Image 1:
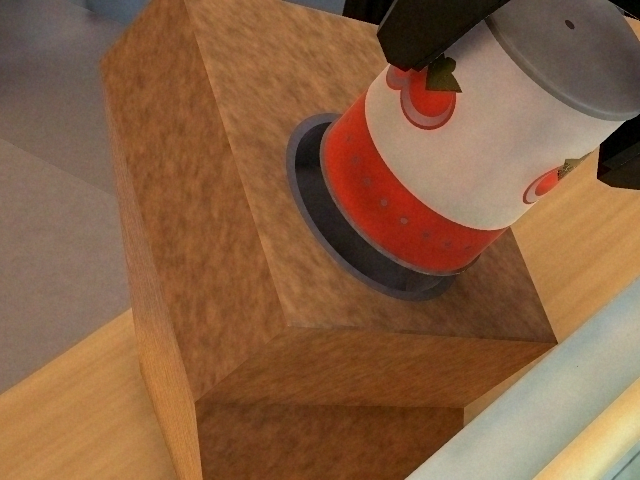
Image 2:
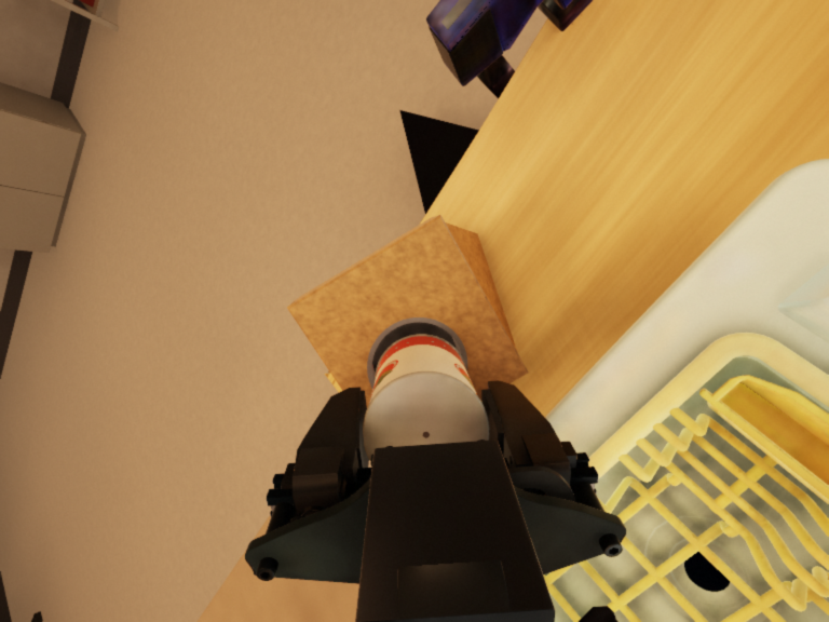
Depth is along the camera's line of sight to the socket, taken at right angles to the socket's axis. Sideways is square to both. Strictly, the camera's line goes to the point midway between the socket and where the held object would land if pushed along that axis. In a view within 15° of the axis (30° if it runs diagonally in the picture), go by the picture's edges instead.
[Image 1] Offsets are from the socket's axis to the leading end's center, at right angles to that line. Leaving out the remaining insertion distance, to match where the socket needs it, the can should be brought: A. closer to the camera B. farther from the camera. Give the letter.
B

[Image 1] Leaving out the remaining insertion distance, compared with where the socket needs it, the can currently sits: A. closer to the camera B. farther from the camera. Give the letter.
A

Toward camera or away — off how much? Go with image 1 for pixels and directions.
2.5 mm toward the camera.

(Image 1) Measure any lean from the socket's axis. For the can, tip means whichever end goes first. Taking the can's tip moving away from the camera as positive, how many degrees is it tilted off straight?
2.1°

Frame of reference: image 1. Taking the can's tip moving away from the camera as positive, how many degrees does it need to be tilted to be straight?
-2.1°

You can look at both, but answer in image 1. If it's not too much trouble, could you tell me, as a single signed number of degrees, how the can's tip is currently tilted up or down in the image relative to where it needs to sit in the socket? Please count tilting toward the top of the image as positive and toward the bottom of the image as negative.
-4.1°

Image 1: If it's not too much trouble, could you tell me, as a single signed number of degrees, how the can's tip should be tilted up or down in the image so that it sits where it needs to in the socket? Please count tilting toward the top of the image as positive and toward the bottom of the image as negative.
+4.1°

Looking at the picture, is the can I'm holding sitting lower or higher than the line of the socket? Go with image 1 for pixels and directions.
lower

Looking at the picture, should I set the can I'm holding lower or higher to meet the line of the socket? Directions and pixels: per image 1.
higher

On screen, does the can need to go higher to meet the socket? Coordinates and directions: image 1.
Yes
